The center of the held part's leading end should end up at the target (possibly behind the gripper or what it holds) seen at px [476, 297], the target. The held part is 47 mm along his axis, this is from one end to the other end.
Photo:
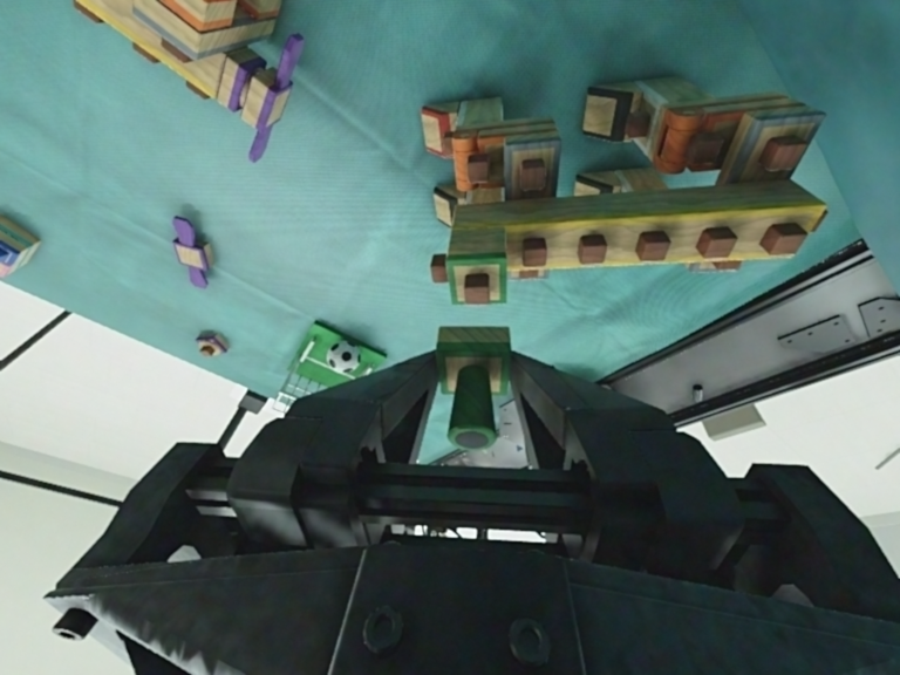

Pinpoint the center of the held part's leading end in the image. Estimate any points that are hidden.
(474, 349)
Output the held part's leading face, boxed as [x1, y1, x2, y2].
[438, 324, 510, 371]
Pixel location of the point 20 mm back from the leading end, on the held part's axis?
(473, 382)
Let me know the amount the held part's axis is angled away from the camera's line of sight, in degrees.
47
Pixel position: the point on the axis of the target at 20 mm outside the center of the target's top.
(475, 323)
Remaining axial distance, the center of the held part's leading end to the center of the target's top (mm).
30.8 mm
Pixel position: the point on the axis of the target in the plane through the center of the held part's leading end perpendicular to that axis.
(474, 339)
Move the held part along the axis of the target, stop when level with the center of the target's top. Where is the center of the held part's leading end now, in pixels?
(476, 306)
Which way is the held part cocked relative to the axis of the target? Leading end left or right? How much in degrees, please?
1° left
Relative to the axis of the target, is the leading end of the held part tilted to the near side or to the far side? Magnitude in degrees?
1° to the far side
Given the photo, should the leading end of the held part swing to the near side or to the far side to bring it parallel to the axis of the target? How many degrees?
1° to the near side
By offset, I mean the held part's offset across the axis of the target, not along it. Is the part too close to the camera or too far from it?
Too far
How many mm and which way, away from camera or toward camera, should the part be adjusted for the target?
6.2 mm toward the camera.
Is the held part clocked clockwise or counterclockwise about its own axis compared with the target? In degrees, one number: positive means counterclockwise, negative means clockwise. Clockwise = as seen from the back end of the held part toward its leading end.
-3
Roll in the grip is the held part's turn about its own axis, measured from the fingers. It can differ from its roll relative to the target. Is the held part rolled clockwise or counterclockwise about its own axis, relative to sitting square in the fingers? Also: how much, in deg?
0°
